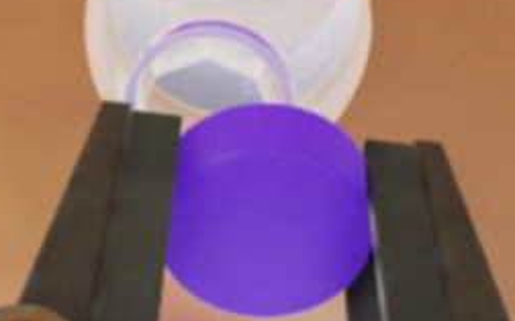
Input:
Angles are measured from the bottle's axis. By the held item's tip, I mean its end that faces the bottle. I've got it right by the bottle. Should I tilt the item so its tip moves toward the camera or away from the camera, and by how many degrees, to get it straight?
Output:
Tip away from the camera, 15°

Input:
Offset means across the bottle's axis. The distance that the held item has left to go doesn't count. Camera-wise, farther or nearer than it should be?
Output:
Nearer

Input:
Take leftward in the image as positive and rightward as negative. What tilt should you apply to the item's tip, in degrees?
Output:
-3°

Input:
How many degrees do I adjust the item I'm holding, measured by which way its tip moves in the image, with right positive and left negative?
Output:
3°

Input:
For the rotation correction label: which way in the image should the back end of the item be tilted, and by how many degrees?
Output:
Left, 3°

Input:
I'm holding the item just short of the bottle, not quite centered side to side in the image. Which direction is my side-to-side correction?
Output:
Leftward.

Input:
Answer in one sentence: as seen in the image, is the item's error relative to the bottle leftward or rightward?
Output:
Its error is rightward.

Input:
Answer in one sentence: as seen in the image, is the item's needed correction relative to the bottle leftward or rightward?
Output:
Its needed correction is leftward.
